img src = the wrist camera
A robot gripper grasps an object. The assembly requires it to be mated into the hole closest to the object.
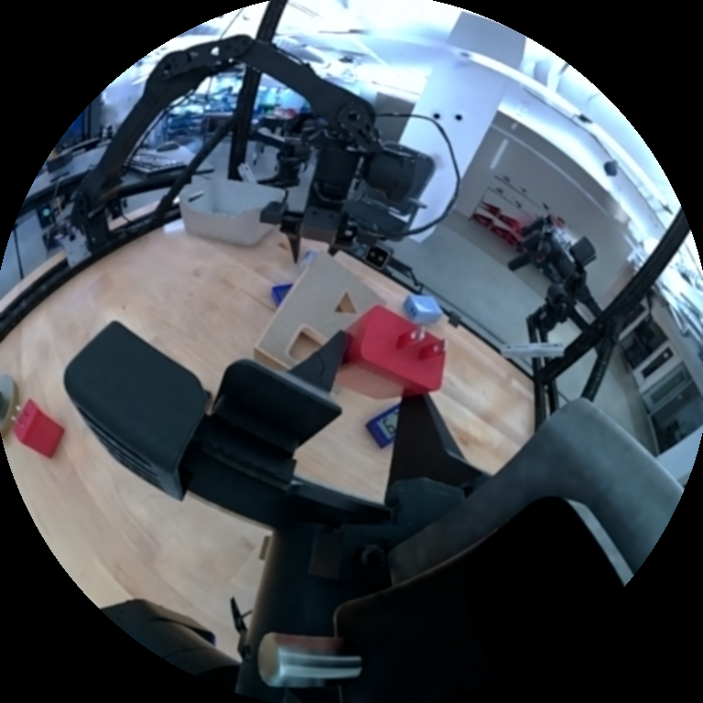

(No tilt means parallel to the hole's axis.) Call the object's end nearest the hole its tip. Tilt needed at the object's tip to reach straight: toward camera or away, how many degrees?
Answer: Toward, 5°
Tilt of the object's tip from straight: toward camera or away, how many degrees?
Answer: Away, 5°
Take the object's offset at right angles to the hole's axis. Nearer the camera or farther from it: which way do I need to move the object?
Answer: Nearer the camera.
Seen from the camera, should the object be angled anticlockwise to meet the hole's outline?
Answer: No
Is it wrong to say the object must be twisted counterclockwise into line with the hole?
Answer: Yes
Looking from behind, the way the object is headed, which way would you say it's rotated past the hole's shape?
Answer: Counterclockwise.
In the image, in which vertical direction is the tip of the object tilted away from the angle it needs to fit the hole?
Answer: Down
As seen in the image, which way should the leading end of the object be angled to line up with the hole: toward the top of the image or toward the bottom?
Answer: top
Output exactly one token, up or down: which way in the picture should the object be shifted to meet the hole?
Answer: up
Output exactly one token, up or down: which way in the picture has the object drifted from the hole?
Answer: down
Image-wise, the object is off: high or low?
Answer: Low
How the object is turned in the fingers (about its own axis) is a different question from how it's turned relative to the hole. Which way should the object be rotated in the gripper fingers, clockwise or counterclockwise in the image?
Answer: Clockwise
